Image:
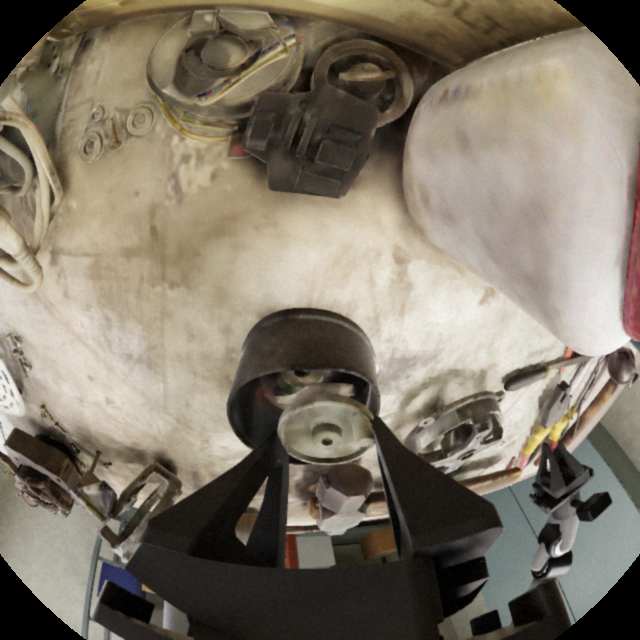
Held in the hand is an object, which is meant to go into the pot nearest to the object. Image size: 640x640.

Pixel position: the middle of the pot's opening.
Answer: (304, 425)
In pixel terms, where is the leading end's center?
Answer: (326, 428)
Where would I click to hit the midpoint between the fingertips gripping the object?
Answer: (328, 433)
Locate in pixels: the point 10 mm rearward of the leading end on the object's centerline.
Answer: (326, 445)
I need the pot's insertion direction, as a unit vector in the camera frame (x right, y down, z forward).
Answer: [-0.14, -0.49, 0.86]
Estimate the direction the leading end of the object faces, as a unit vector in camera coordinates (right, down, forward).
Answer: [0.04, -0.43, 0.90]
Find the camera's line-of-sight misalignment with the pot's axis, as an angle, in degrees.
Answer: 51
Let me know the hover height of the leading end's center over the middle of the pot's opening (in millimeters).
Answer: 3.9
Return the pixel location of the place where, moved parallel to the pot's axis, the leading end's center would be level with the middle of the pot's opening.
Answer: (325, 422)
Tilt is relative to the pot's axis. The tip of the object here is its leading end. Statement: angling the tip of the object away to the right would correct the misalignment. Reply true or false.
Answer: false
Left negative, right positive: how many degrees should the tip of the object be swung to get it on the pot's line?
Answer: -10°
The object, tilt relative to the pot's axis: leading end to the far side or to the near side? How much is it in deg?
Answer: 5° to the far side
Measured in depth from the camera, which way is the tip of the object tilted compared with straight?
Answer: Away from the camera
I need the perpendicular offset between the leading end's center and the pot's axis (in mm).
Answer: 9.9
